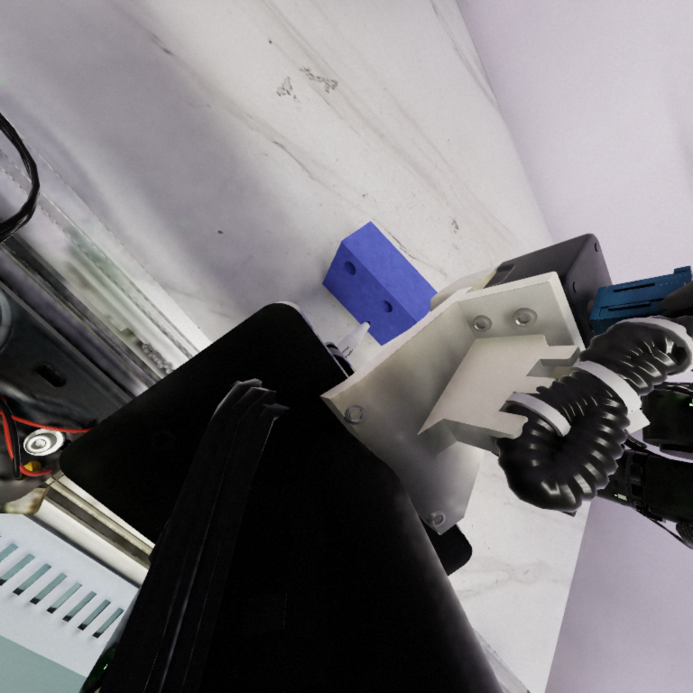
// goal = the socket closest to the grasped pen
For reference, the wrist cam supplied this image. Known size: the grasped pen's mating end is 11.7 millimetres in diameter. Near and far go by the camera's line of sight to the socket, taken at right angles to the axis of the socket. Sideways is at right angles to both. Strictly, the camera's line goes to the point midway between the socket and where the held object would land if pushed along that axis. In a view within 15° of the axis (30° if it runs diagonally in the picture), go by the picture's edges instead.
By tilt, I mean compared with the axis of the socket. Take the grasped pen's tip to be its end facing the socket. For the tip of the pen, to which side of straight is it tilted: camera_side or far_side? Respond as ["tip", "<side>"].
["tip", "far_side"]

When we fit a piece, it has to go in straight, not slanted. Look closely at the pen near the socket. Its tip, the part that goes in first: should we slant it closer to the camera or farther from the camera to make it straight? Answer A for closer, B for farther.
A

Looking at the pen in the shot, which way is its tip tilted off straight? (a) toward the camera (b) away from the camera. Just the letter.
b

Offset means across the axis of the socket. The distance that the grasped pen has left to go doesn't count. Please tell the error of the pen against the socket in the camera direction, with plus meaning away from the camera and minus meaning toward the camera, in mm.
+2.1 mm
